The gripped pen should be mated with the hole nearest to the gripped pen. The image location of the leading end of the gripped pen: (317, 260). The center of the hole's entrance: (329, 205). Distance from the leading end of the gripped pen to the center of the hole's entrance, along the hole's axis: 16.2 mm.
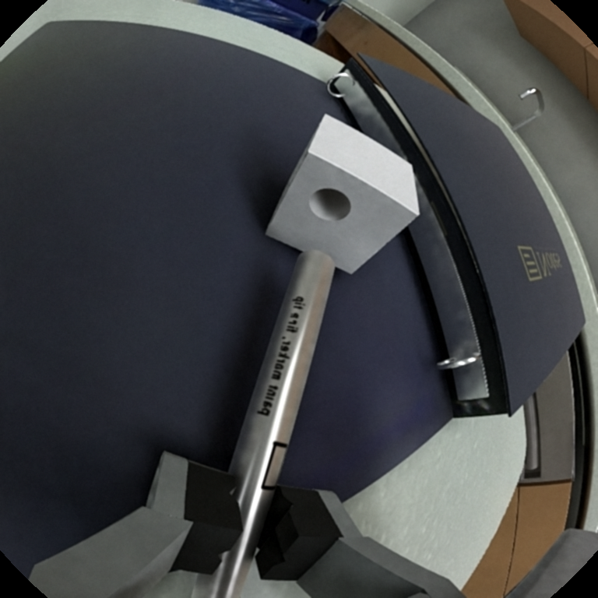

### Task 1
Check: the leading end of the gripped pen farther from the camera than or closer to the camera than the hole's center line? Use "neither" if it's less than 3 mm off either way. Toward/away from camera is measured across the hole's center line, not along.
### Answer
farther

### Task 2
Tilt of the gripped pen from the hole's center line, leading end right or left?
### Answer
right

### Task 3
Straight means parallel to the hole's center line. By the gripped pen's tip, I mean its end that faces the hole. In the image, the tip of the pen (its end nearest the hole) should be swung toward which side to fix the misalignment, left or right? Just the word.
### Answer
left
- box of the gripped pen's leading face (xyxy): [298, 247, 335, 272]
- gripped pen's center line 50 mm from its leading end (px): (263, 442)
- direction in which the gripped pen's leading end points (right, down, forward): [0.26, -0.84, 0.48]
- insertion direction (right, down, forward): [0.22, -0.84, 0.49]
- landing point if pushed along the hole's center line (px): (326, 222)
